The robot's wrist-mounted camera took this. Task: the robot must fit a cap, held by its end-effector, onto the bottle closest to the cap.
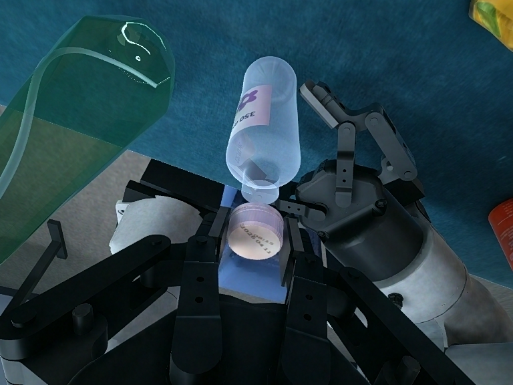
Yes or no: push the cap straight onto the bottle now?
No. Tilt the cap's back end 9° further from the camera, pivoting on its leading end. Move the cap 1.7 mm nearer to the camera. Then push it straight on.
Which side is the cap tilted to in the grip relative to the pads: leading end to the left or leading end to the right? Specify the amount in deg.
0°
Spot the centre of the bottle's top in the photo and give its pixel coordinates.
(260, 193)
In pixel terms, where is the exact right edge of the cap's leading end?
(283, 225)
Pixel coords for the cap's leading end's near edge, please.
(258, 202)
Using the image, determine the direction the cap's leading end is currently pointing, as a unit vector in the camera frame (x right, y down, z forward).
[0.10, -0.63, 0.77]
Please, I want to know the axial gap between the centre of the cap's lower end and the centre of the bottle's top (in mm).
22.5 mm
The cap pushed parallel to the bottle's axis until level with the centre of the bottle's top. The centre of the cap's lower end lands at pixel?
(259, 194)
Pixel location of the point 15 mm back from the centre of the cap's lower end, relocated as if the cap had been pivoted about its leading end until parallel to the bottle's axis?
(254, 243)
